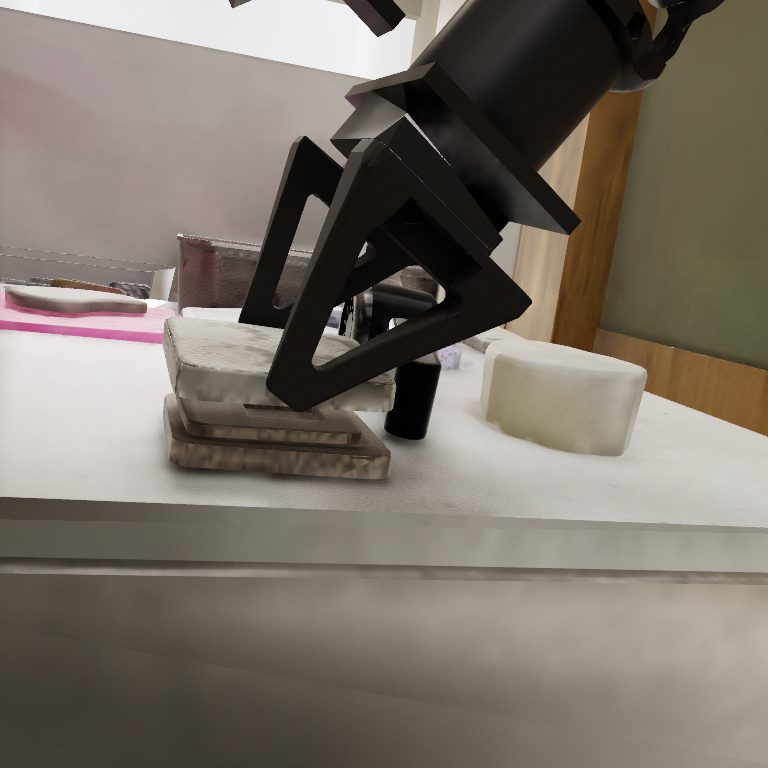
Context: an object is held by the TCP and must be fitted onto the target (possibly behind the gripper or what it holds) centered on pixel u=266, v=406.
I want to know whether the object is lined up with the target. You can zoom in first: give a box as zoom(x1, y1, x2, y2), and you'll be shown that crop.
zoom(20, 250, 480, 710)
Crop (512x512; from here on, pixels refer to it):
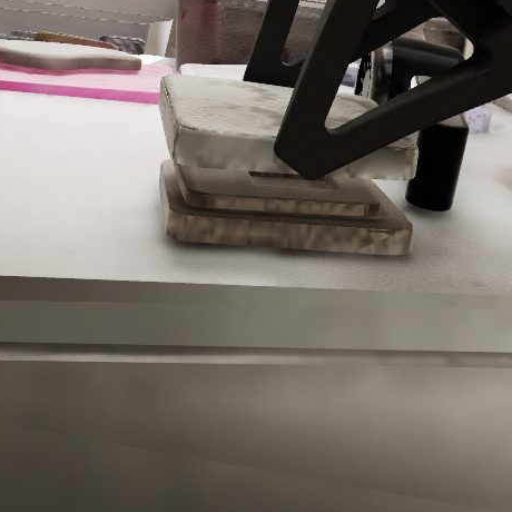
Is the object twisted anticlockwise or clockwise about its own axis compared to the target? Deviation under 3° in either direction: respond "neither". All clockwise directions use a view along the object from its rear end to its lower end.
anticlockwise
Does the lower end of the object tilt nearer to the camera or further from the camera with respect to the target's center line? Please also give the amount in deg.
4° further
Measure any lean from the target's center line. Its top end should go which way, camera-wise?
Away from the camera.
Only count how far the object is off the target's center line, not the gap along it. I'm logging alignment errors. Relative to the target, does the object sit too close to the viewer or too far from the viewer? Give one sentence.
It sits too close to the viewer.
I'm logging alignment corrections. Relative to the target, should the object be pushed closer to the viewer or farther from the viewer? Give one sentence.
It should be pushed farther from the viewer.
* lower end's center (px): [287, 137]
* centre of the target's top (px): [273, 174]
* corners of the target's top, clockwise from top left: [175, 147], [348, 161], [387, 204], [178, 190]
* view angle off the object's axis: 75°
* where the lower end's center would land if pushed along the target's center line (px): [280, 192]
